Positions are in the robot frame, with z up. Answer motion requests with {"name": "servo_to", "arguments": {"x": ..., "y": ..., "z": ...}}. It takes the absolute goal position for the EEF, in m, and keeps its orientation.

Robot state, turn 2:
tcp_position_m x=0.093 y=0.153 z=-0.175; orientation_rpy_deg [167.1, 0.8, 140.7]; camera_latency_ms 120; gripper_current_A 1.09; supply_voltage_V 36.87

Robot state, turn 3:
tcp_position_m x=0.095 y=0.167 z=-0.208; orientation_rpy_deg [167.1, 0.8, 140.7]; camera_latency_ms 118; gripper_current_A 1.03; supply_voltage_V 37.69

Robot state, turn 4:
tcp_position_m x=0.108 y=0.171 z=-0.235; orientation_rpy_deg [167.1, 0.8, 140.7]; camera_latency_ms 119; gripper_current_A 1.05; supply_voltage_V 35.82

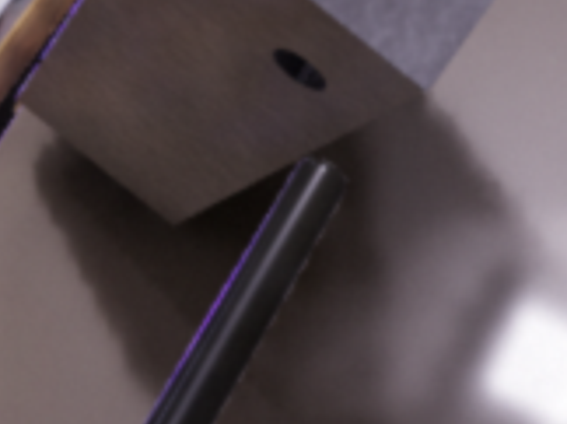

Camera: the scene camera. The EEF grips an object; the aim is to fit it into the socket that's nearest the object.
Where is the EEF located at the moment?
x=0.108 y=0.171 z=-0.235
